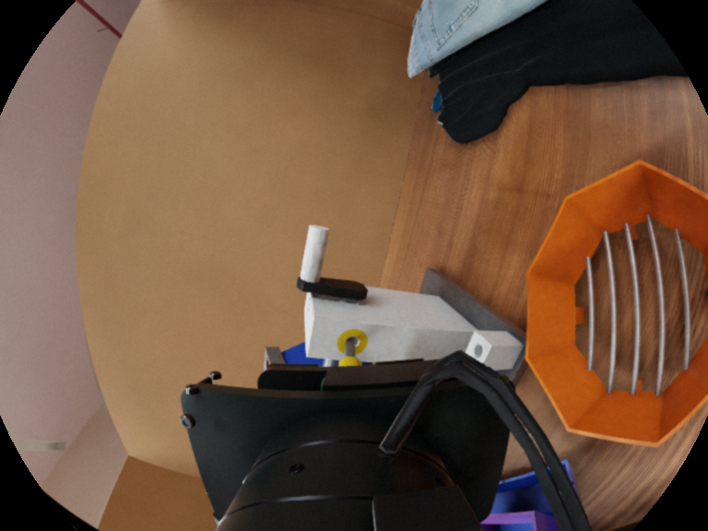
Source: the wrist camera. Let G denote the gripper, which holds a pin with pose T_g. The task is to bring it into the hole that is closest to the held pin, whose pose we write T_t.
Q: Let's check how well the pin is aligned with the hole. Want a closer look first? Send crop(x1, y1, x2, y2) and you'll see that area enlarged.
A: crop(300, 280, 400, 380)
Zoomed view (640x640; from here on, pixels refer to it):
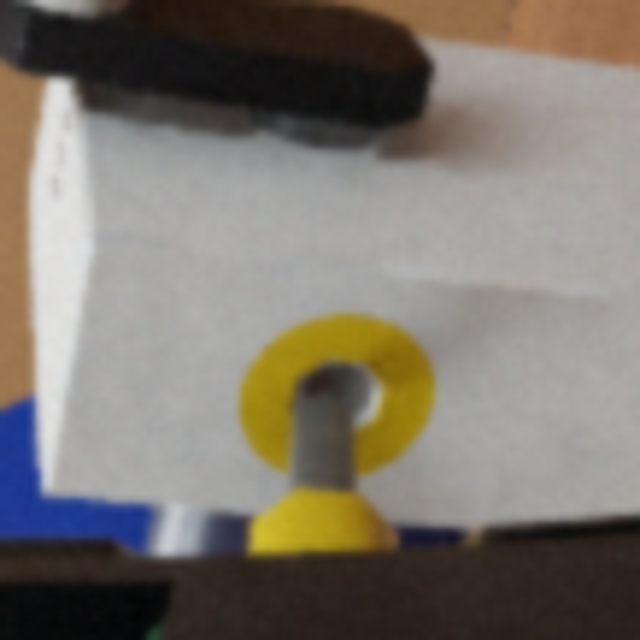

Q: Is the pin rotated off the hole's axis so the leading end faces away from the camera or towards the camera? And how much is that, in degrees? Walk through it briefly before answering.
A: If it were straight, the pin would be seen about 35° from end-on
It's seen about 26° from end-on
Its rear end leans 35 - 26 = 9° towards the camera, so its leading end points away from the camera
Answer: 9° away

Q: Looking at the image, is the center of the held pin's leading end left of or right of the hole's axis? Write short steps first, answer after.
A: Leading end at (323, 407), hole at (337, 400)
Gap along the axis ≈ 1.2 mm
Pushed straight in, it lands at (321, 401)
Its miss has a component of 15.5 px left
Scale that way ≈ 7.71 px/mm
Offset = 15.5 / 7.71 = 2.0 mm
Answer: Left

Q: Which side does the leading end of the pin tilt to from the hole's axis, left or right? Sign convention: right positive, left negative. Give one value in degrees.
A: 8

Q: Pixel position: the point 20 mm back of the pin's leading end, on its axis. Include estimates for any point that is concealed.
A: (323, 481)

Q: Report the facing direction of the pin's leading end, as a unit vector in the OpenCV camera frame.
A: [-0.01, -0.17, 0.99]

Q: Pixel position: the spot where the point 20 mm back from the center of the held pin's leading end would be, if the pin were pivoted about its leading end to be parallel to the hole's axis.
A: (352, 497)

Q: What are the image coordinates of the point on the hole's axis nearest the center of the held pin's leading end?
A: (339, 405)
